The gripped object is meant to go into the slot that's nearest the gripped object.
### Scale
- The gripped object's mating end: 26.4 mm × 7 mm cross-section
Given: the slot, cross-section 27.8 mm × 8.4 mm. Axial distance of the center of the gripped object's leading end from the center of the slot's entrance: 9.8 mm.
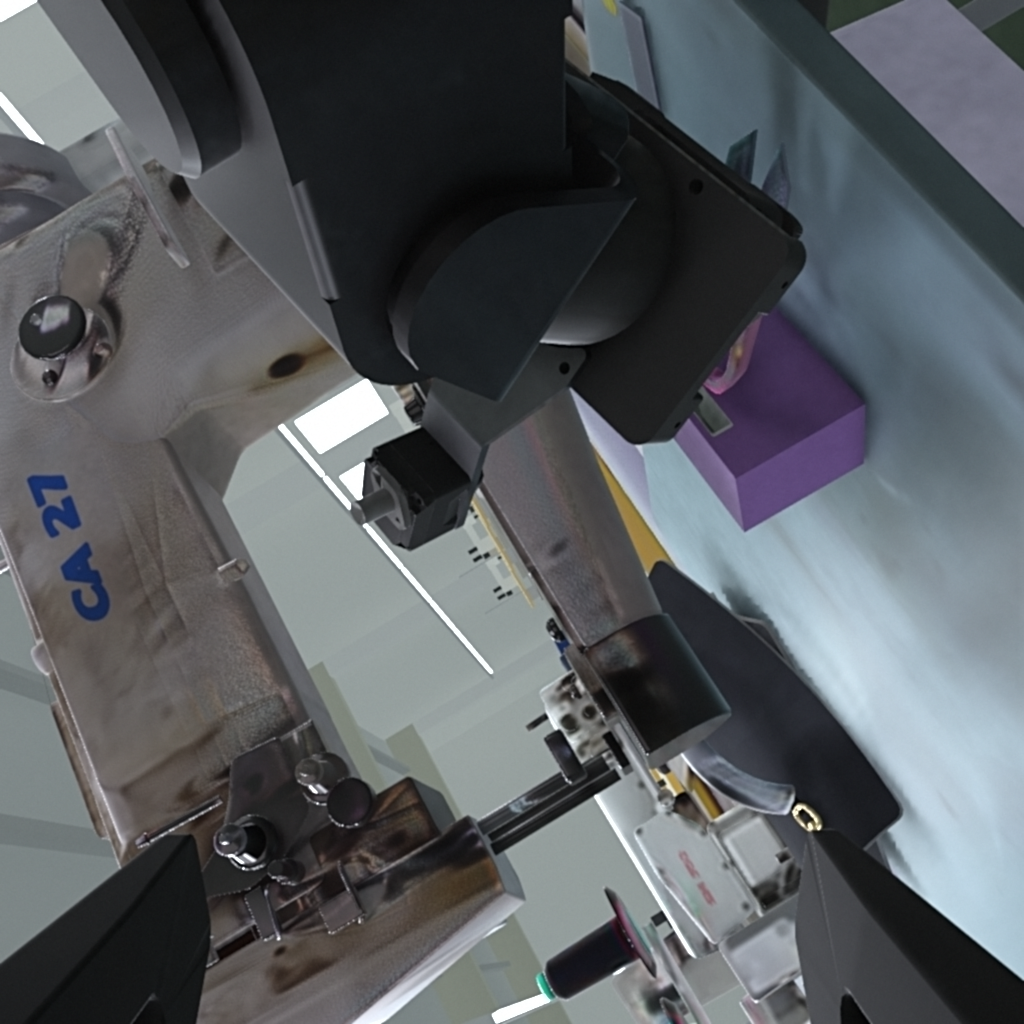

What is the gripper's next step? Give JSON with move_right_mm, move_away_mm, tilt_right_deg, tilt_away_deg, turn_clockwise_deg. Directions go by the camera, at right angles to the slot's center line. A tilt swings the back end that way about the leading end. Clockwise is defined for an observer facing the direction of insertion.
{"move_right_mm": -4.3, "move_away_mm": -3.5, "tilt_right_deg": -16, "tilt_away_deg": -5, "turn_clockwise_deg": 13}
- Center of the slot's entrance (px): (702, 404)
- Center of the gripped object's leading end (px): (709, 380)
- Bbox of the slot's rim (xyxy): [674, 376, 731, 434]
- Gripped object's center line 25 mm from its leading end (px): (720, 332)
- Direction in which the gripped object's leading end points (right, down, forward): [-0.01, 0.60, 0.80]
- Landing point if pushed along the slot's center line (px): (712, 395)
